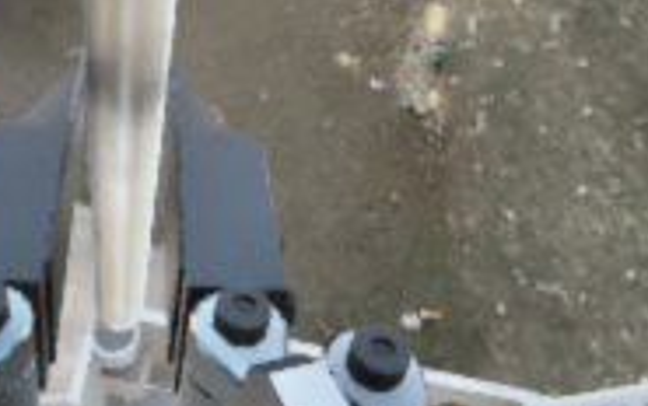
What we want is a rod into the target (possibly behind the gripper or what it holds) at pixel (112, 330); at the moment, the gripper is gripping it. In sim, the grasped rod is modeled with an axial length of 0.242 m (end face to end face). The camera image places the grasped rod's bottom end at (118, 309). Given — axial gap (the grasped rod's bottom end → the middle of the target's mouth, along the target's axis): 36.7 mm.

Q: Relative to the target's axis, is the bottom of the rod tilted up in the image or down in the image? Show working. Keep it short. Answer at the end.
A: Bottom at (118, 309)
50 mm back along its center line: (121, 237)
If it were straight, that would be at (115, 268)
The difference has a component of 32.2 px up in the image
At about 3.95 px/mm, that's 32.2 / 3.95 = 8.2 mm
Its rear end leans asin(8.2 / 50) = 9° that way, so its bottom points down in the image
Answer: down
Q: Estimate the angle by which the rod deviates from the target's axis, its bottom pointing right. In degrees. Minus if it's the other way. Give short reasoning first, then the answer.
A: Bottom at (118, 309)
50 mm back along its center line: (121, 237)
If it were straight, that would be at (115, 268)
The difference has a component of 4.6 px right
At about 4.07 px/mm, that's 4.6 / 4.07 = 1.1 mm
Its rear end leans asin(1.1 / 50) = 1° that way, so its bottom points left
Answer: -1
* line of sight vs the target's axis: 10°
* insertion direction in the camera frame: [-0.05, 0.40, 0.92]
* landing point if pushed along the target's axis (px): (120, 330)
